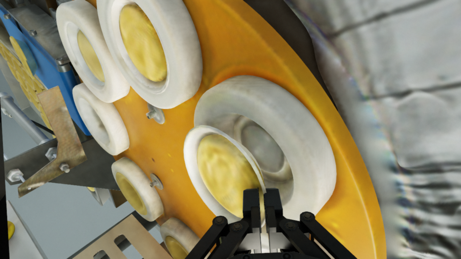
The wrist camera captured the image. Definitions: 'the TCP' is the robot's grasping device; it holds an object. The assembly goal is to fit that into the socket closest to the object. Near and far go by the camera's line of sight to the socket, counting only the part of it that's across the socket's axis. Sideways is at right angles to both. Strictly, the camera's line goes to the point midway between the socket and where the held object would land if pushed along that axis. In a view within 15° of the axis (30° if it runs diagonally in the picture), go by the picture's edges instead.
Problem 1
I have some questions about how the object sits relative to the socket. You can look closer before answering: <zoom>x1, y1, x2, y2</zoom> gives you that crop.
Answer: <zoom>150, 59, 350, 259</zoom>
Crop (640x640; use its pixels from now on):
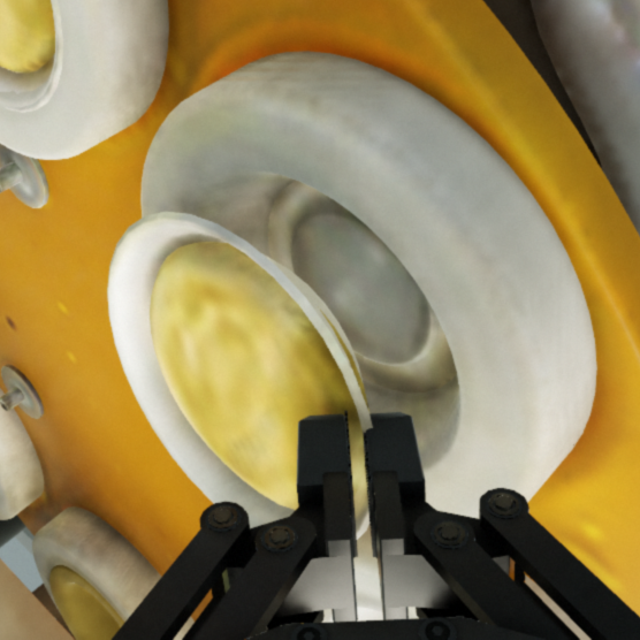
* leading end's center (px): [277, 354]
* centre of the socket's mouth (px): [312, 330]
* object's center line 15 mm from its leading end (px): [225, 390]
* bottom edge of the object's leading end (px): [348, 454]
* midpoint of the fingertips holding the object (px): [354, 420]
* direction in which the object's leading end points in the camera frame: [0.70, -0.39, 0.60]
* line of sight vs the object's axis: 56°
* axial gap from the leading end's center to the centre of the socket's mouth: 4.4 mm

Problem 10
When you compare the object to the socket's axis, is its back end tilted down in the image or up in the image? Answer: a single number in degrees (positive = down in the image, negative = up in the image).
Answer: -3

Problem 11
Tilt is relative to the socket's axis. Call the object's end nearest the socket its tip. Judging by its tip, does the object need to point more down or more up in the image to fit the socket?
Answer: up

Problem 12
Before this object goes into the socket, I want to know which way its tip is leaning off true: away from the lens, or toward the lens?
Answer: Away from the lens

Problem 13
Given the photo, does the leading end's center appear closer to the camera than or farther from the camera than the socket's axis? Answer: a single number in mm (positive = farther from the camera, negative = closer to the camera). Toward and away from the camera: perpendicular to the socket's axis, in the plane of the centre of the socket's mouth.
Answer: 9.4

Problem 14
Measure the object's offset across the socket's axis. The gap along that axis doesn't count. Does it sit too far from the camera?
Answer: Yes.
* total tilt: 5°
